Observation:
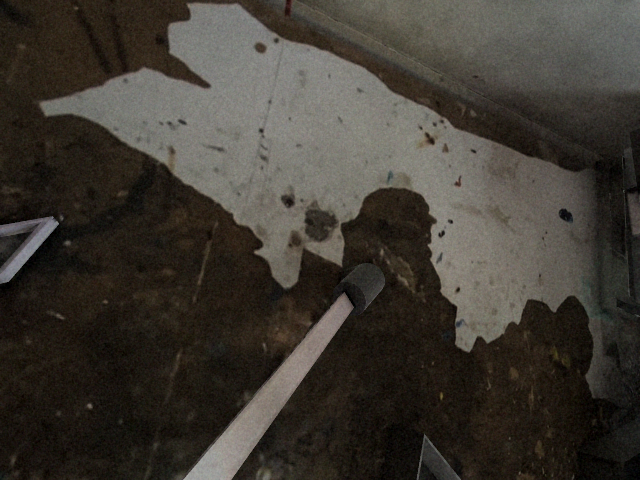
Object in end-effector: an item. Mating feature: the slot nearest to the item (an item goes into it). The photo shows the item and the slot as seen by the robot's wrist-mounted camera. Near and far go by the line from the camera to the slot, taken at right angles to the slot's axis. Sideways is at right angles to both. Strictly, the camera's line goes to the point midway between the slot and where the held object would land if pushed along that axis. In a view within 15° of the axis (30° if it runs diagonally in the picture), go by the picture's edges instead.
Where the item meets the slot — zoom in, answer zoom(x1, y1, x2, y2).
zoom(280, 260, 380, 360)
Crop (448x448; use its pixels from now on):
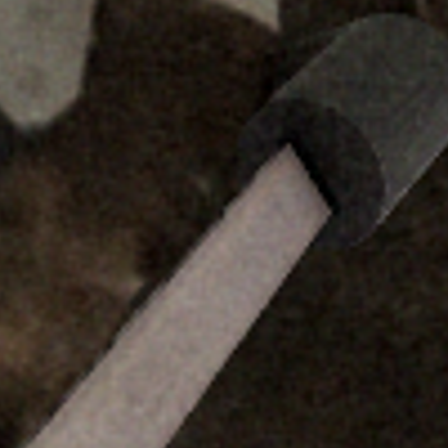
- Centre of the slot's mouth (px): (308, 175)
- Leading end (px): (304, 180)
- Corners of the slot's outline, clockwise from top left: (274, 138), (296, 129), (342, 212), (320, 220)
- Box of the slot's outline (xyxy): [274, 129, 342, 220]
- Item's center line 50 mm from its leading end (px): (216, 292)
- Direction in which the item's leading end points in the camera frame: [0.36, -0.22, 0.90]
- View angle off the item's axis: 28.4°
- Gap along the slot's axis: 2 mm
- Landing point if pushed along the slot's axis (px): (309, 175)

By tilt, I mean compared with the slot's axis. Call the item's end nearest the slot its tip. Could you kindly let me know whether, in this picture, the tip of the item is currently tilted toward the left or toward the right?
The tip is tilted toward the left.

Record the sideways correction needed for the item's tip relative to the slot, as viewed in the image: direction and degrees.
Right, 3.0°

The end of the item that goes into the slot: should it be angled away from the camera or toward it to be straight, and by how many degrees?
Toward the camera, 7.8°

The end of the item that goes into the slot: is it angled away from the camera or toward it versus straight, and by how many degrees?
Away from the camera, 7.8°
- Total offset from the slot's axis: 0 mm
